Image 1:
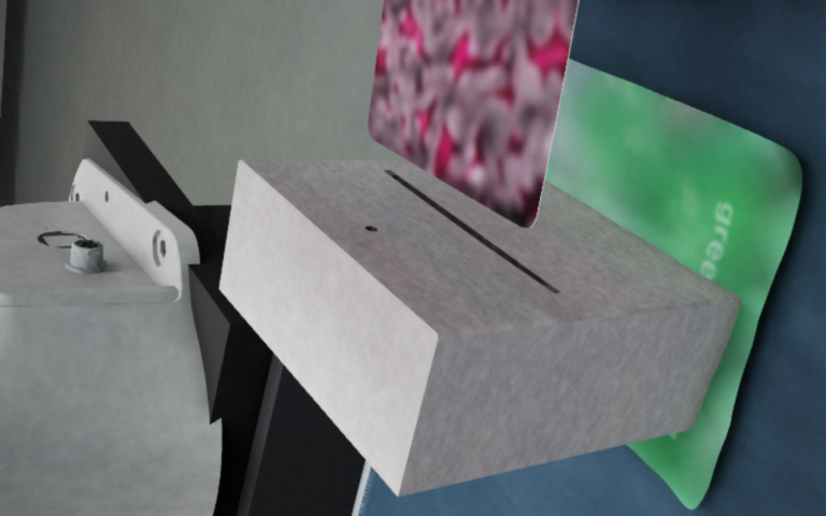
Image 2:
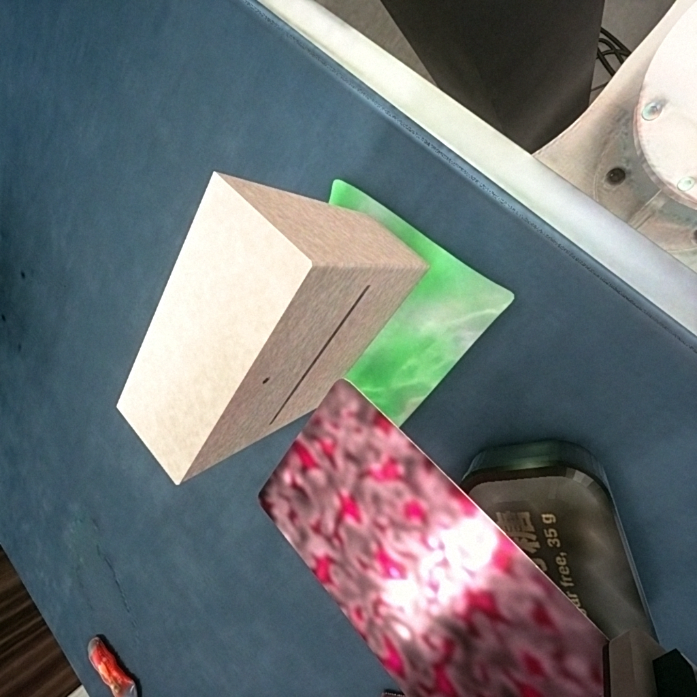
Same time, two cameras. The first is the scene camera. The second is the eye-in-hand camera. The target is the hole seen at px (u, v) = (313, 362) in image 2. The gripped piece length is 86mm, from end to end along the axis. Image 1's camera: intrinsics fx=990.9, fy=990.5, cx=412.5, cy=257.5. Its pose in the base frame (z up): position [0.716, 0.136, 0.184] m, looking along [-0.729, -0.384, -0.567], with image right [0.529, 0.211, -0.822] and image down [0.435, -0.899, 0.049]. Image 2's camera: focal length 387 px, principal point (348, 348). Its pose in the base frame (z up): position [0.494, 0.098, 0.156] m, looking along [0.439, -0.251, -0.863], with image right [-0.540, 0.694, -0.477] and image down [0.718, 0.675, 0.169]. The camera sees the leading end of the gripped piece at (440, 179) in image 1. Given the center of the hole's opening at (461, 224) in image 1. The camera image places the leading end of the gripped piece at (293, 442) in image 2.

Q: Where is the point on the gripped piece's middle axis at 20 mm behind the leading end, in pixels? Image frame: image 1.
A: (454, 77)
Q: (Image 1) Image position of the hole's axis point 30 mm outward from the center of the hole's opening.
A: (495, 93)
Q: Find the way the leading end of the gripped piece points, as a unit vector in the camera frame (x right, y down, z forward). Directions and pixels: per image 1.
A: [-0.12, 0.91, 0.39]
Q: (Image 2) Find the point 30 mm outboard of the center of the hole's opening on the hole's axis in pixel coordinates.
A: (378, 429)
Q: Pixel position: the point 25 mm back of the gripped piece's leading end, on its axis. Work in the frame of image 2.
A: (351, 510)
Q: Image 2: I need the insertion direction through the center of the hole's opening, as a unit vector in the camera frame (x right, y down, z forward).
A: [-0.69, -0.68, 0.25]
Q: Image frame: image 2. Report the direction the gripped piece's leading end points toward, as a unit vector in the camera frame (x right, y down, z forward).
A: [-0.68, -0.65, 0.34]
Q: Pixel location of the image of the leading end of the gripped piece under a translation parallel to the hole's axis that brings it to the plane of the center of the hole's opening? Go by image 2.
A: (258, 404)
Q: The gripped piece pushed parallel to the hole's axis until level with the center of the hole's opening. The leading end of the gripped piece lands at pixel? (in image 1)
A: (422, 253)
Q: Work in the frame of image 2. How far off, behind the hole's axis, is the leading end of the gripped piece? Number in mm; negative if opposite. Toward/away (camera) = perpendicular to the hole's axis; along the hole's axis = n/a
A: -7
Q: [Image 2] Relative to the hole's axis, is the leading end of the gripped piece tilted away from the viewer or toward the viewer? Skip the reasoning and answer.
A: Away
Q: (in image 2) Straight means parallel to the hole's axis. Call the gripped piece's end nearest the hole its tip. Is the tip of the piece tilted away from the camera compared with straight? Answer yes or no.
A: yes
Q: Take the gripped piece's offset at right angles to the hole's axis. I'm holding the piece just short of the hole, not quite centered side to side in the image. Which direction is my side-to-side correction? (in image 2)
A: Rightward.
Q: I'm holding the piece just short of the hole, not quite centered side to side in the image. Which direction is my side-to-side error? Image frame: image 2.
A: Leftward.
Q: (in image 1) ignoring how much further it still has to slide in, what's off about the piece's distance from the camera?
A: it's too close
